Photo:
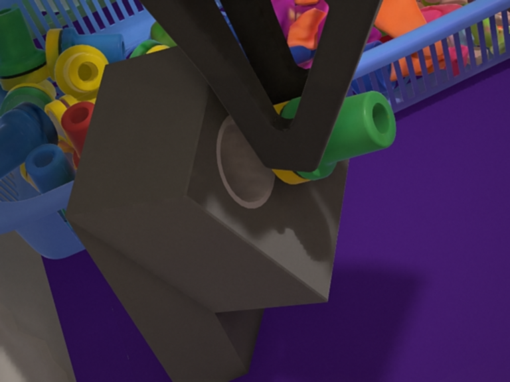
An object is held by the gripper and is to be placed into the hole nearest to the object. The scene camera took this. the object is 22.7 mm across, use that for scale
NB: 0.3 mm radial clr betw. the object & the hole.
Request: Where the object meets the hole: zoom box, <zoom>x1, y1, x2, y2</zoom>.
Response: <zoom>190, 0, 470, 280</zoom>
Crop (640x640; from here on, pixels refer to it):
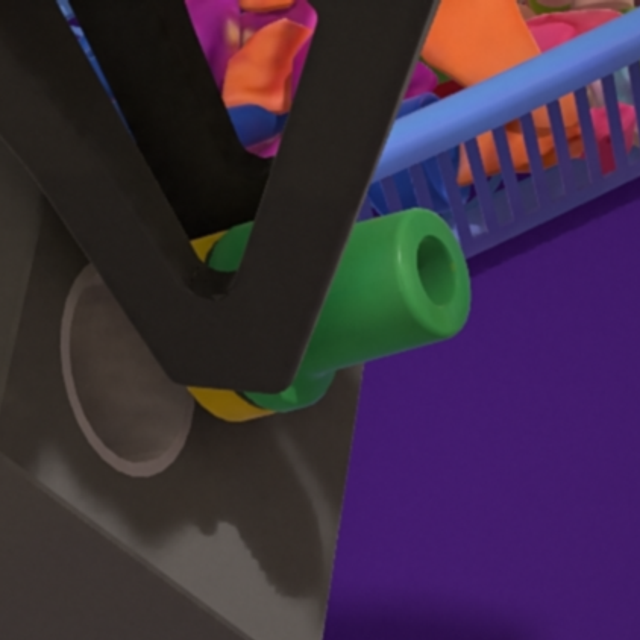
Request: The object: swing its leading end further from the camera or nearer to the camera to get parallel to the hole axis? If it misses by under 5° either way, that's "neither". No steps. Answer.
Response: neither
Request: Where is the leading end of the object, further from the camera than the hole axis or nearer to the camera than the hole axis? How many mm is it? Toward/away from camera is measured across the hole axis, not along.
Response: 9.7 mm further
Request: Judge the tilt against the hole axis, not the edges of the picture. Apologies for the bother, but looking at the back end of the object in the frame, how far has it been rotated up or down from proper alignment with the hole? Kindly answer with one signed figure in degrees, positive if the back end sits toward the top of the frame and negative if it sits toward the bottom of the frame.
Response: +3.6°
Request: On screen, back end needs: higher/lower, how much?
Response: Lower, 3.6°
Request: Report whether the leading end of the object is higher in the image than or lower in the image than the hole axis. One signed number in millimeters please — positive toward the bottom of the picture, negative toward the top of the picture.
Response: -2.1
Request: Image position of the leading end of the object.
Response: [217, 330]
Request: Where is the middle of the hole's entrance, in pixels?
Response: [129, 365]
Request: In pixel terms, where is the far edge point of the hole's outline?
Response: [184, 354]
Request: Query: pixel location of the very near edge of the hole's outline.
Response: [72, 376]
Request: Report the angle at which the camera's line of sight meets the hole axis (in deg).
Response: 54.7
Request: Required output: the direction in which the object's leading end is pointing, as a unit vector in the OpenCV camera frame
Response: [-0.78, 0.19, 0.59]
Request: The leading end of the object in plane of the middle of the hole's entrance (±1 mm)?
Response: no
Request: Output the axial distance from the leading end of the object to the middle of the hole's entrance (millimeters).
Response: 6.7
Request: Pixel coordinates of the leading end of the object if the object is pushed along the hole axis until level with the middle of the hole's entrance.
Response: [172, 339]
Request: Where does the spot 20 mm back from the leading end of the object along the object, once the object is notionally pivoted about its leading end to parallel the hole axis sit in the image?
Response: [359, 303]
